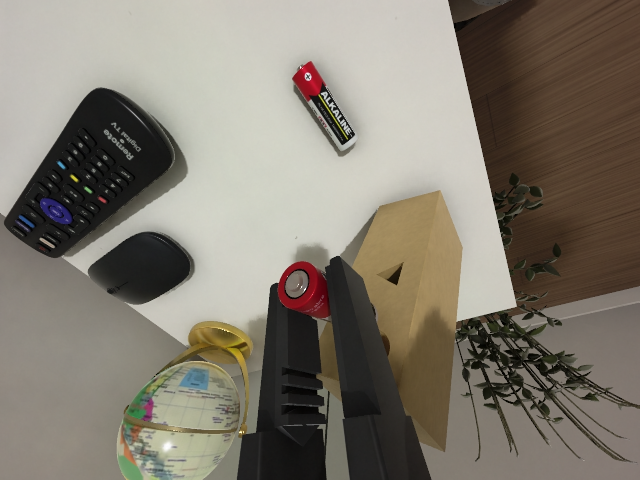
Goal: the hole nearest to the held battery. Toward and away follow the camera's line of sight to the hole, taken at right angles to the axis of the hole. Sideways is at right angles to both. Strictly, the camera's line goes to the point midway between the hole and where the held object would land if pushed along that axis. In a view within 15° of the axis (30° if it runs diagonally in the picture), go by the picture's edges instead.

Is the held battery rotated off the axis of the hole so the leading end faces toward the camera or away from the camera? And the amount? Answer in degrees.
away, 22 deg
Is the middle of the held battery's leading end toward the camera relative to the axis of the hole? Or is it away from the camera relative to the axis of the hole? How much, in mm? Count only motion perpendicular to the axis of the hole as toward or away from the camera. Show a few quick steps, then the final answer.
Leading end at (363, 316), hole at (368, 348)
Gap along the axis ≈ 5.3 mm
Pushed straight in, it lands at (368, 323)
Its miss has a component of 18.9 px away from the camera
Scale that way ≈ 1.95 px/mm
Offset = 18.9 / 1.95 = 9.7 mm
=> away, 9.7 mm
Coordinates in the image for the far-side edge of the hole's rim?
(357, 334)
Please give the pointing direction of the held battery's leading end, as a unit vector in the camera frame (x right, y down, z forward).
[0.52, 0.43, 0.74]
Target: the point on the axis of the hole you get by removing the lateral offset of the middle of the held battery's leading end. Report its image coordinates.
(362, 341)
